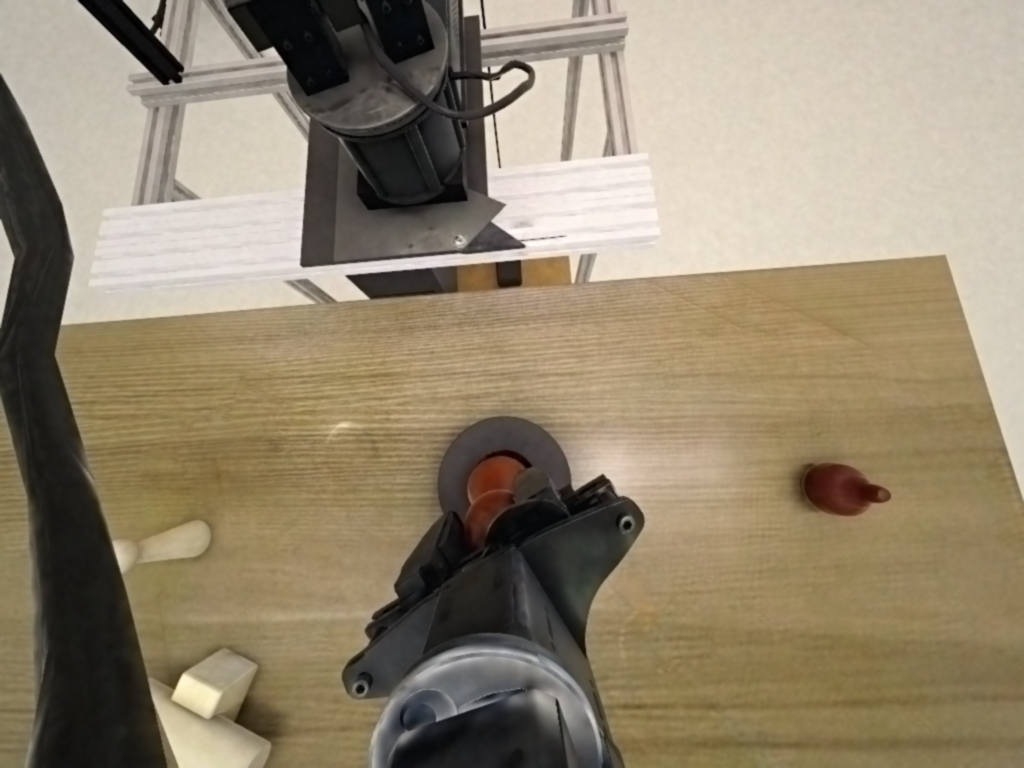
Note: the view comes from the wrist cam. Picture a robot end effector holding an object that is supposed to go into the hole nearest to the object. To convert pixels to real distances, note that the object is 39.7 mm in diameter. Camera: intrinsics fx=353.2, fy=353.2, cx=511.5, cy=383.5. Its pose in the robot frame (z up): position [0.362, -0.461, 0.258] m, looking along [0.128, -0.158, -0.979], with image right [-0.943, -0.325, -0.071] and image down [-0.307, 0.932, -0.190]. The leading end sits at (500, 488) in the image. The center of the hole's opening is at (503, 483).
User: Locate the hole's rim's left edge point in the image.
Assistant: (471, 483)

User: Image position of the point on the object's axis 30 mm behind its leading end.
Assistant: (500, 505)

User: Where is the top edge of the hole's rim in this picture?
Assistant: (503, 449)

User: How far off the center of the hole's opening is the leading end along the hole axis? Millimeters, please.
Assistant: Unclear from nearly end-on: roughly 0 to 23 mm. A look from the side would help.

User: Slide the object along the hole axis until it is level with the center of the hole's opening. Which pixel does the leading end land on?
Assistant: (502, 486)

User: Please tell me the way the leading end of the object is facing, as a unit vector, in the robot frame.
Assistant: [0.16, -0.16, -0.97]

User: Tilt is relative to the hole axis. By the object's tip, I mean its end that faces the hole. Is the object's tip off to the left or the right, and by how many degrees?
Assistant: The left, 6°

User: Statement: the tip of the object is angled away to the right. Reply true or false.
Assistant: false

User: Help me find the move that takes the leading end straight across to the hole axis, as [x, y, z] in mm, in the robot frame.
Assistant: [-0.2, -2.0, 0.0]

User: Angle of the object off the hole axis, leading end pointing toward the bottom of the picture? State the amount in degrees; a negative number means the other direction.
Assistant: -12

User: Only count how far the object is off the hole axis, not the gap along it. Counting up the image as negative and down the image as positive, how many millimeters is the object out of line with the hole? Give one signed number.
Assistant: +1.8 mm

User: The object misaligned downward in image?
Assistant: Yes
